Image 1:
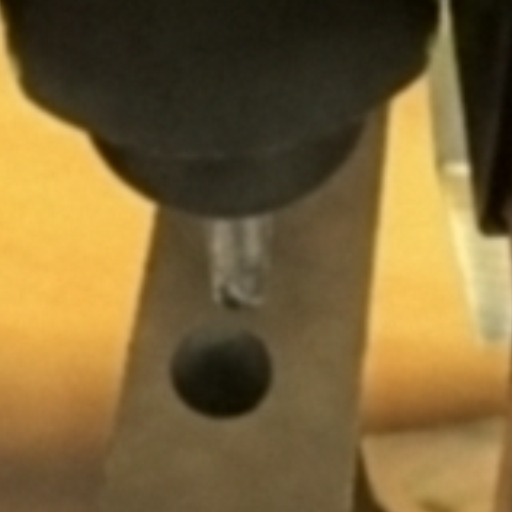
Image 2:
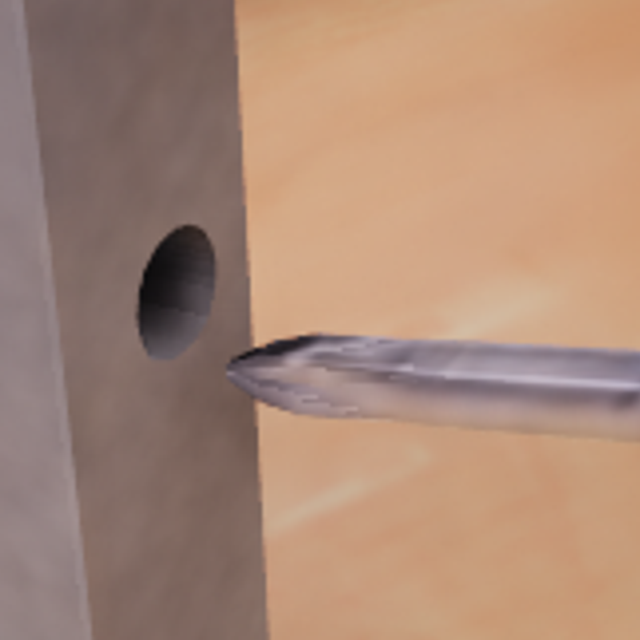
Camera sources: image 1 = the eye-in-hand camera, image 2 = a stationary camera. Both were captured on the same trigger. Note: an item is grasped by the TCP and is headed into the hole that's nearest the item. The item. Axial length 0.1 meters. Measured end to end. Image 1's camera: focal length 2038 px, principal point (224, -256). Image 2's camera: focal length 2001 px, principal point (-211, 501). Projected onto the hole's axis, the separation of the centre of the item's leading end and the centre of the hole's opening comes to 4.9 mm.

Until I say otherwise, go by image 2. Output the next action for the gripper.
Swing the item's rear end 8 degrees down in the image, pivoting on its leading end. Shift the item 4.3 mm up in the image. Then slide it straight in.
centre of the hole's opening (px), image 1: (222, 370)
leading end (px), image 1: (242, 305)
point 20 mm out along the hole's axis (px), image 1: (235, 260)
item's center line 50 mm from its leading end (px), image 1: (229, 40)
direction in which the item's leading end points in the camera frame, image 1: [0.03, 0.62, 0.78]
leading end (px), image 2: (230, 368)
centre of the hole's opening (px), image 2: (177, 294)
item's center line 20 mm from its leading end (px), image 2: (504, 388)
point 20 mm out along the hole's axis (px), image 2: (435, 350)
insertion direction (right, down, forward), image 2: [-0.71, -0.25, 0.66]
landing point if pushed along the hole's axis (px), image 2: (172, 355)
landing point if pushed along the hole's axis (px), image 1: (239, 331)
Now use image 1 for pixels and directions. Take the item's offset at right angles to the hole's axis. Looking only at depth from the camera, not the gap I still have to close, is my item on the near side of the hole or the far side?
It's on the far side.
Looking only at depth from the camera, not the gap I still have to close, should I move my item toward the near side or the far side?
Toward the near side.
